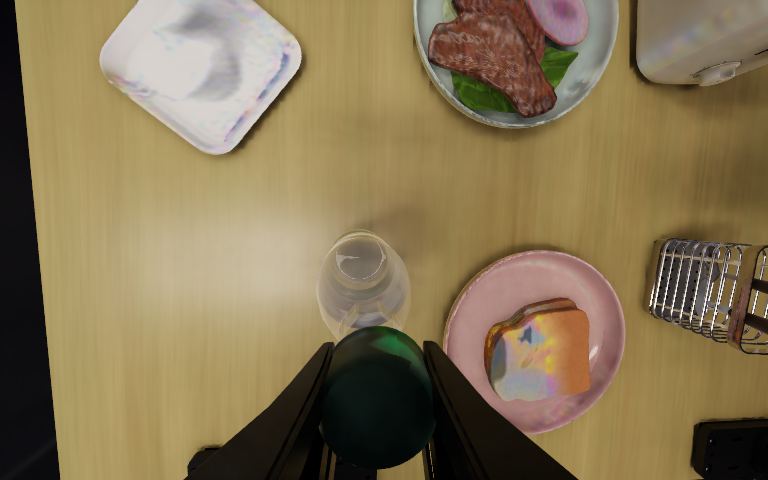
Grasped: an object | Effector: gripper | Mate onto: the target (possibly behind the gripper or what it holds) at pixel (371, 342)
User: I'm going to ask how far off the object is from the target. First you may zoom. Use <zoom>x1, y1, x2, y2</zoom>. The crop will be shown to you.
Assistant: <zoom>280, 260, 480, 460</zoom>
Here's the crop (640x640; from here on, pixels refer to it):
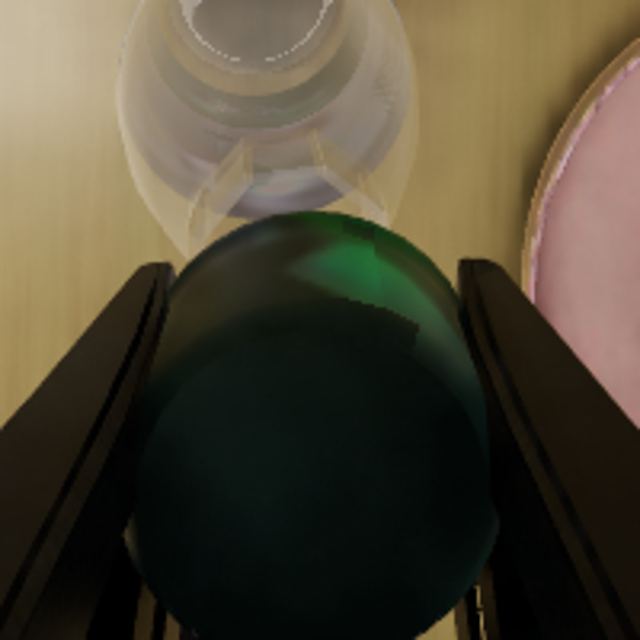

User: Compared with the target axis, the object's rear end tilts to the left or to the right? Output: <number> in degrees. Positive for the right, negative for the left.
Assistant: -4

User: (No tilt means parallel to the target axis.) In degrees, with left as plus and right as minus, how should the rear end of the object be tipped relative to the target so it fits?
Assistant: -4°

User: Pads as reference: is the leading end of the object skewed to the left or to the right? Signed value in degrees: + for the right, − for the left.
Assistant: -1

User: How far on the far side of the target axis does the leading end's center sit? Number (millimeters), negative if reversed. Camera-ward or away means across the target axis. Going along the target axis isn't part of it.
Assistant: 0.0

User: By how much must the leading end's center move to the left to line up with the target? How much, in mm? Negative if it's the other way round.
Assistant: 0.1

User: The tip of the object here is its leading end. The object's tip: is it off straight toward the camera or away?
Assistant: Away, by 2°.
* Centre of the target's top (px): [293, 262]
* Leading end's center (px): [310, 374]
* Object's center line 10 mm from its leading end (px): [312, 436]
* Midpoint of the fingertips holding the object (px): [310, 317]
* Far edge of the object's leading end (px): [333, 533]
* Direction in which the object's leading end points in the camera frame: [-0.04, -0.07, 1.00]
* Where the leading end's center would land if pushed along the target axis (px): [293, 262]
